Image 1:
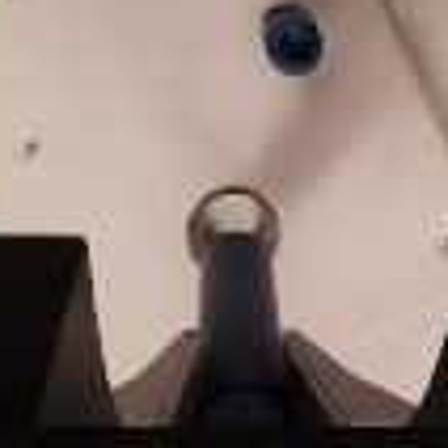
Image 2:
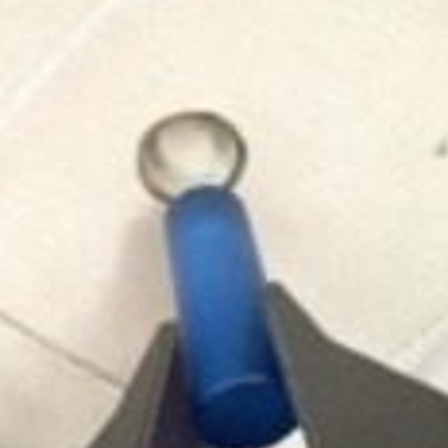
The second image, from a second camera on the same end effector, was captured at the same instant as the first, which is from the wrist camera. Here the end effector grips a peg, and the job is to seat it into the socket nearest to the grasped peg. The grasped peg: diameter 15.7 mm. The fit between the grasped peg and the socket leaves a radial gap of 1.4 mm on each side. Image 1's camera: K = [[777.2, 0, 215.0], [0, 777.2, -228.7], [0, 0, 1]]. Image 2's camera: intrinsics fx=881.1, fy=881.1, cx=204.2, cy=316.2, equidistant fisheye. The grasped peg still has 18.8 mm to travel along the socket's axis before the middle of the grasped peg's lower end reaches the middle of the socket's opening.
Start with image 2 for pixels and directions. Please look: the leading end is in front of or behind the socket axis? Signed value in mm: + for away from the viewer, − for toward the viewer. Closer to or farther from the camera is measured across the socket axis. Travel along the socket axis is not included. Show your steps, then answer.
Image 2: leading end at (205, 220), socket at (190, 159)
Image 1: leading end at (236, 268), socket at (234, 235)
Let g be the gap along the axis, d the offset away from image 2's camera, and s the offset to the right in image 2
s ≈ 0.4 mm
In image 2 it looks 11.3 mm out along the axis: 0.52 g + 0.86 d = 11.3
In image 1 it looks 6.1 mm out along the axis: 0.41 g - 0.88 d - 0.22 s = 6.1
Solving: g = 18.8 mm, d = 1.7 mm
Answer: 1.7
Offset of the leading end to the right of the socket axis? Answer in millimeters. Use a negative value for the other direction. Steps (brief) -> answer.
Leading end at (205, 220), socket at (190, 159)
Gap along the axis ≈ 18.8 mm
Pushed straight in, it lands at (193, 167)
Its miss has a component of 1.8 px to the right
Scale that way ≈ 5.07 px/mm
Offset = 1.8 / 5.07 = 0.4 mm
Answer: 0.4
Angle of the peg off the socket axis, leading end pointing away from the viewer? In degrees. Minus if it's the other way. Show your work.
Leading end at (205, 220)
30 mm back along its center line: (228, 328)
If it were straight, that would be at (228, 330)
The difference has a component of 1.2 px toward the viewer
At about 4.79 px/mm, that's 1.2 / 4.79 = 0.3 mm
Its rear end leans asin(0.3 / 30) = 1° that way, so its leading end points away from the viewer
Answer: 1
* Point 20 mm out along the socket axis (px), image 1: (236, 280)
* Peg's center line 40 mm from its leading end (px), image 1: (241, 399)
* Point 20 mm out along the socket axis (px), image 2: (202, 216)
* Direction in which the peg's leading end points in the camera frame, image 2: [-0.12, -0.64, 0.76]
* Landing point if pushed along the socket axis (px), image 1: (234, 226)
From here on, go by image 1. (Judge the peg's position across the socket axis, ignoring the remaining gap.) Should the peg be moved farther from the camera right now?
Yes
